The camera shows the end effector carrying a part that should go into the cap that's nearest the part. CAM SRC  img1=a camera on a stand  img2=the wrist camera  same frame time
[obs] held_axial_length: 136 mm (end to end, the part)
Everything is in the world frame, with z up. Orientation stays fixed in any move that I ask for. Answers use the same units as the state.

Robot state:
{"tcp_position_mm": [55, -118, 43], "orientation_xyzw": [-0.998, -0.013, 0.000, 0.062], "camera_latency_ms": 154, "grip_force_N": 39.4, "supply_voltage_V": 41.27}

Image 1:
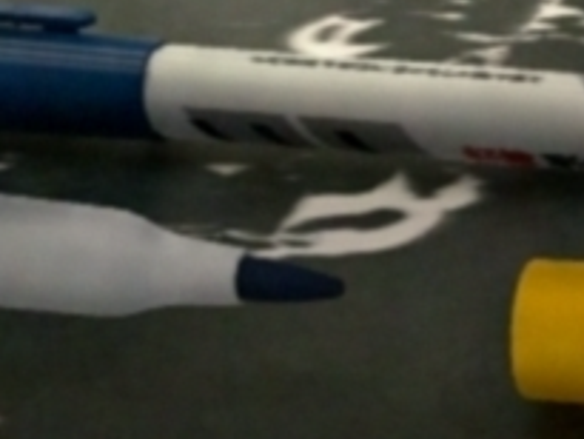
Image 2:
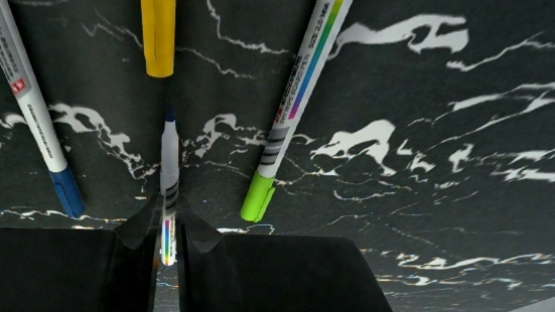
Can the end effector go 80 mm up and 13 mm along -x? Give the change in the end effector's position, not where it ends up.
[-13, 0, 80]
